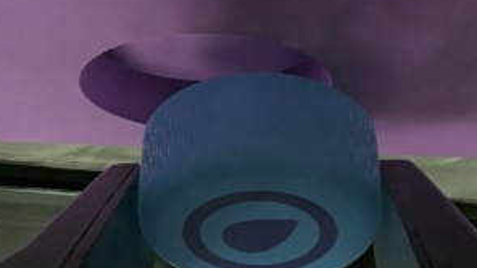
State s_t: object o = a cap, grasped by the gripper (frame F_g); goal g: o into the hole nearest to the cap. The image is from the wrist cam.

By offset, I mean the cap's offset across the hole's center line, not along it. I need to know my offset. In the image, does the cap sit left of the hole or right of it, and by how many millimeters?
Right of it, 7.5 mm
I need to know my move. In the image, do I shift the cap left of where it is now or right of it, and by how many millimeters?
Left of it, 7.5 mm
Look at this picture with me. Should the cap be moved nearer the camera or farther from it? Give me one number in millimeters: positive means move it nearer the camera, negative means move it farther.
+4.9 mm
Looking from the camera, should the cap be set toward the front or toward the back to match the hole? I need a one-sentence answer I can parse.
It should be set toward the front.
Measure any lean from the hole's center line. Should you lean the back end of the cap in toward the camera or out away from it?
away
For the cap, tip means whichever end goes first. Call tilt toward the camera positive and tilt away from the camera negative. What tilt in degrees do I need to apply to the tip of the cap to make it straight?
+17.2°
